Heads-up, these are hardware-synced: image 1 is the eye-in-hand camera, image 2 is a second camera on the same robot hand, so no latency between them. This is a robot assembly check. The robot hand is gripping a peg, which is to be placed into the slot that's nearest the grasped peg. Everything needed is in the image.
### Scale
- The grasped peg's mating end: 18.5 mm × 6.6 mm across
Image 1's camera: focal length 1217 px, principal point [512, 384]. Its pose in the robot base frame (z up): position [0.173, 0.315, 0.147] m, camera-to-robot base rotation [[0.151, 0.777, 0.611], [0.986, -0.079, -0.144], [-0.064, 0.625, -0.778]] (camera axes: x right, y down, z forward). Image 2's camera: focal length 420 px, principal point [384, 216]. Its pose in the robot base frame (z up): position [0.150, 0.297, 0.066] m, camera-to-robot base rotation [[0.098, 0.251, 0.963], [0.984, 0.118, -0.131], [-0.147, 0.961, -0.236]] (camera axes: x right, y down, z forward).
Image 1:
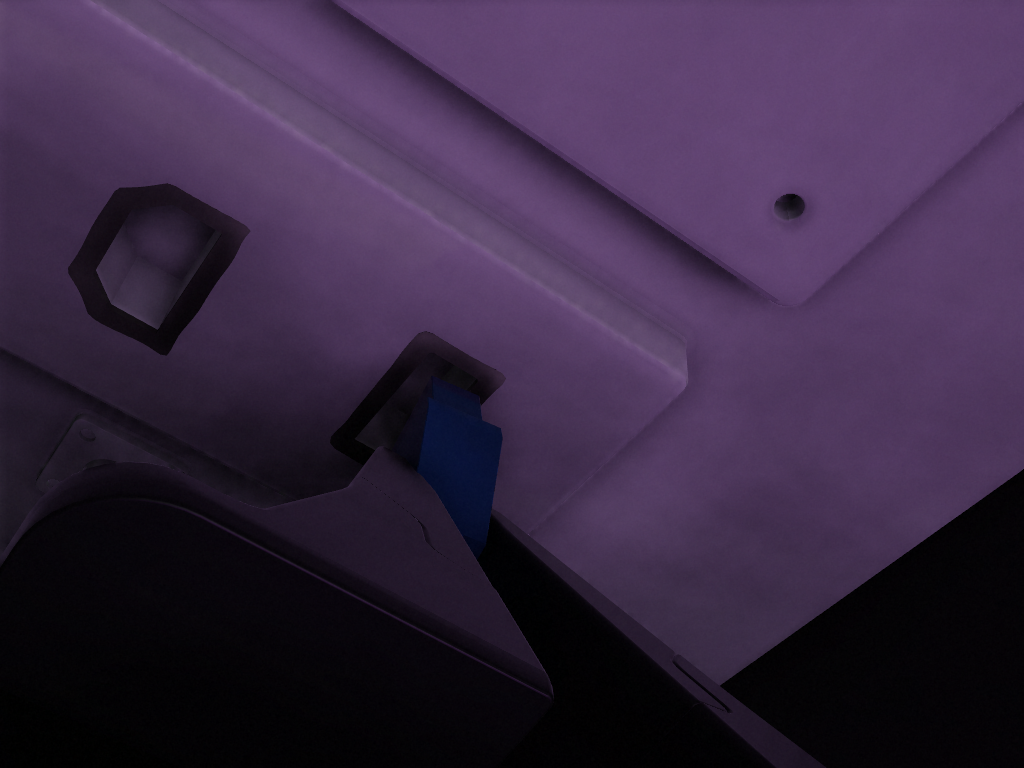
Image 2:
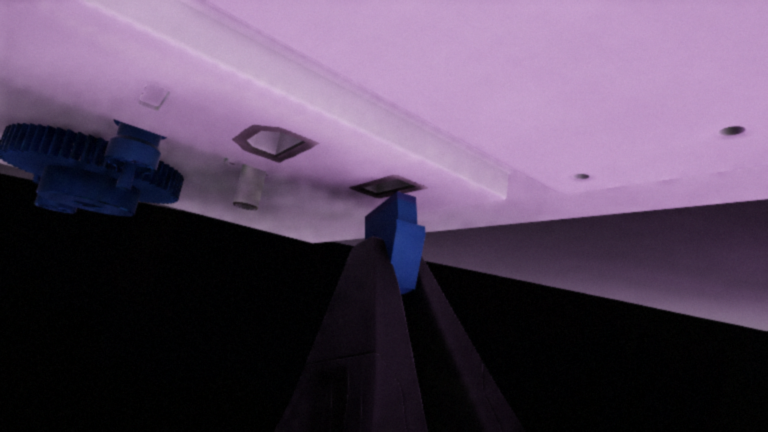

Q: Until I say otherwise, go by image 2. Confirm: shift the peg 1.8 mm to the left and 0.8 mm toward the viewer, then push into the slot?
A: No. Tilt the peg's rear end 8.9° to the left and 12.5° away from the viewer, pivoting on its leading end. Roll it 7.9° clockwise, as seen from its rear end. Then make that move, and slide it straight in.
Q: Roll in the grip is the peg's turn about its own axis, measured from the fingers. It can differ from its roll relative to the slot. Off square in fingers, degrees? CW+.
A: -8.4°
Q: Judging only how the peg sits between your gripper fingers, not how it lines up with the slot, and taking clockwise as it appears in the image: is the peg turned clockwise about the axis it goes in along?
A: No
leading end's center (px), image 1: [423, 445]
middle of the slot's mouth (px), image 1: [413, 412]
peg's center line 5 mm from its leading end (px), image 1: [423, 465]
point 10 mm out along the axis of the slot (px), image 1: [403, 464]
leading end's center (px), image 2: [389, 207]
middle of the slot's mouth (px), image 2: [386, 187]
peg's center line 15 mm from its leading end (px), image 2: [390, 254]
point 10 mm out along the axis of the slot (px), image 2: [381, 219]
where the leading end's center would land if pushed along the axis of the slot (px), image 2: [392, 189]
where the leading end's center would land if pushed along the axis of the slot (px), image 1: [428, 416]
